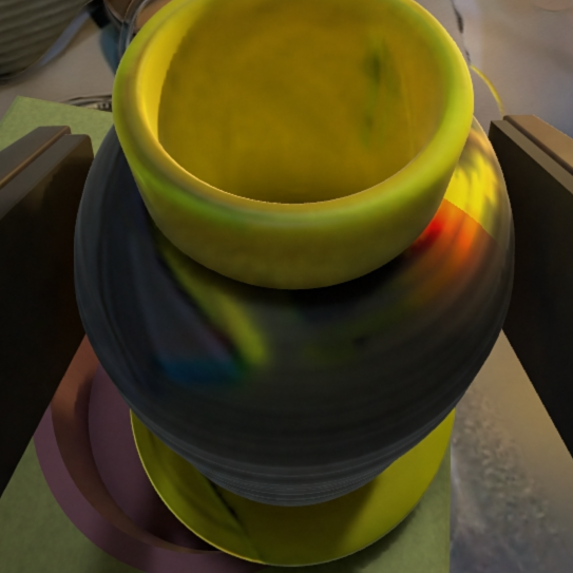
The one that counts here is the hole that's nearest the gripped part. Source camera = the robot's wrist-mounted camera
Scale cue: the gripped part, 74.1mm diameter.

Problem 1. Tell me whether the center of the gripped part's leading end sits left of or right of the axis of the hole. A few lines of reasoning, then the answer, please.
Bottom at (293, 366), hole at (221, 355)
Gap along the axis ≈ 3.5 mm
Pushed straight in, it lands at (292, 370)
Its miss has a component of 72.3 px right
Scale that way ≈ 4.23 px/mm
Offset = 72.3 / 4.23 = 17.1 mm
Answer: right
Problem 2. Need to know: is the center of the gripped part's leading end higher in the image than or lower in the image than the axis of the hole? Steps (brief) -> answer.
Bottom at (293, 366), hole at (221, 355)
Gap along the axis ≈ 3.5 mm
Pushed straight in, it lands at (292, 370)
Its miss has a component of 12.9 px down in the image
Scale that way ≈ 4.35 px/mm
Offset = 12.9 / 4.35 = 3.0 mm
Answer: lower
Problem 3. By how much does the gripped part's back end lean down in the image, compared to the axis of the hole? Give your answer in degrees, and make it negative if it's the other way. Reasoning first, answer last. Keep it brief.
Bottom at (293, 366)
50 mm back along its center line: (287, 284)
If it were straight, that would be at (311, 280)
The difference has a component of 4.4 px down in the image
At about 6.13 px/mm, that's 4.4 / 6.13 = 0.7 mm
Its back end leans asin(0.7 / 50) = 1° that way, so its bottom points up in the image
Answer: +1
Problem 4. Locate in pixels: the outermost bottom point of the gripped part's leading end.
(290, 566)
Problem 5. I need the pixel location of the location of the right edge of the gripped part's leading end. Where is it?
(453, 366)
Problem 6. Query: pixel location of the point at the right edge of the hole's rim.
(380, 359)
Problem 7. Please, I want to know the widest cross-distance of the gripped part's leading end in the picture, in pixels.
342 px
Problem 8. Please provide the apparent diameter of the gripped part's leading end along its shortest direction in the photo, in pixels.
323 px
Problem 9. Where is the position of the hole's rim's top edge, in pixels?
(233, 215)
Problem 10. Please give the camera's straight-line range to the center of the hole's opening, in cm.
13.6 cm
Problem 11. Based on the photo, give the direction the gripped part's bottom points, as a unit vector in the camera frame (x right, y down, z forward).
[0.00, 0.56, 0.83]
